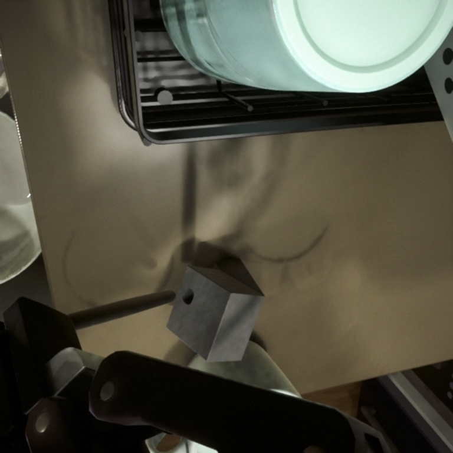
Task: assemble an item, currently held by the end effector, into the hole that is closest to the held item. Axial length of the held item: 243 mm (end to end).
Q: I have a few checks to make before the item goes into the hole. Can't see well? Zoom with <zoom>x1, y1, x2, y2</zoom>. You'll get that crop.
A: <zoom>120, 250, 220, 350</zoom>
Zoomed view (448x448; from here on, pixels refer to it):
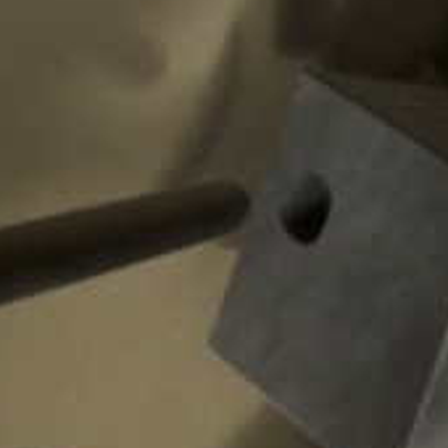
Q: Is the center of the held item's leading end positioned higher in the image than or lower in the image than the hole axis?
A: Lower
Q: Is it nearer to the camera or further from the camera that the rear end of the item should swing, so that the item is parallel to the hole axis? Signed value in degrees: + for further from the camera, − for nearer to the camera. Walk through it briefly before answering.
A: If it were straight, the item would be seen about 51° from end-on
It's seen about 16° from end-on
Its rear end leans 51 - 16 = 35° nearer to the camera, so its leading end points further from the camera
Answer: 35
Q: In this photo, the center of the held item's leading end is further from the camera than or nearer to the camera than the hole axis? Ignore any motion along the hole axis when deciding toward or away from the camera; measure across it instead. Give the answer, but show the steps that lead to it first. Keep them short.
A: Leading end at (225, 205), hole at (305, 206)
Gap along the axis ≈ 9.4 mm
Pushed straight in, it lands at (274, 209)
Its miss has a component of 30.4 px further from the camera
Scale that way ≈ 4.44 px/mm
Offset = 30.4 / 4.44 = 6.8 mm
Answer: Further
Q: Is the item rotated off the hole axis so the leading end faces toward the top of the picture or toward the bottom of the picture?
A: Up
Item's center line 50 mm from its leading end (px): (114, 235)
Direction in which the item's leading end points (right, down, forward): [0.15, 0.08, 0.99]
